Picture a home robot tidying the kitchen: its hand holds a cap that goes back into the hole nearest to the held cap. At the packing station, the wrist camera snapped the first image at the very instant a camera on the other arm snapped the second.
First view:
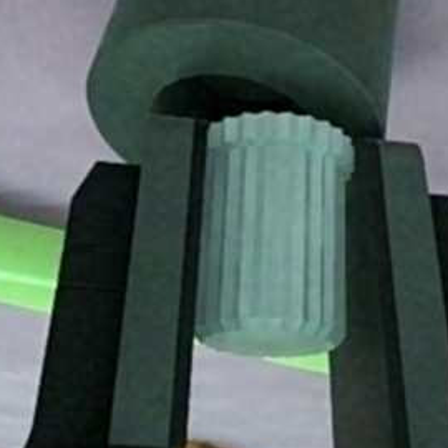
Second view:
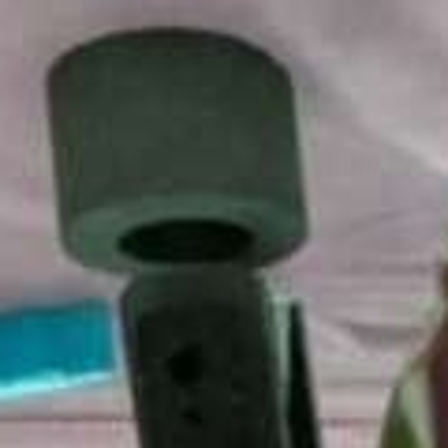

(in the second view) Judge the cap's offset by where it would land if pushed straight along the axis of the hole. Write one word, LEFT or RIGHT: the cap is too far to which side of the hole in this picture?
RIGHT

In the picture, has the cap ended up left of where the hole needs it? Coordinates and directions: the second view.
No

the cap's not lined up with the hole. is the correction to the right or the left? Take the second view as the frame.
to the left

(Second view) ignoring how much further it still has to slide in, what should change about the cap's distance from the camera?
make it closer

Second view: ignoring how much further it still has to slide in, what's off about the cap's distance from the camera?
it's too far

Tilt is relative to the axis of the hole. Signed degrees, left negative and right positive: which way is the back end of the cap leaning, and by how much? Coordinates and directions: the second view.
-6.6°

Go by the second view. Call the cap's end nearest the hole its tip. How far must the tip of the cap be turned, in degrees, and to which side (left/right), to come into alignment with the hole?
6.6 degrees, left

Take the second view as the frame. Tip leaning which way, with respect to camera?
Toward the camera.

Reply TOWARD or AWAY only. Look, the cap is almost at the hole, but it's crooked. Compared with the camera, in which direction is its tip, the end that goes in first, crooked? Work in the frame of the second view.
TOWARD
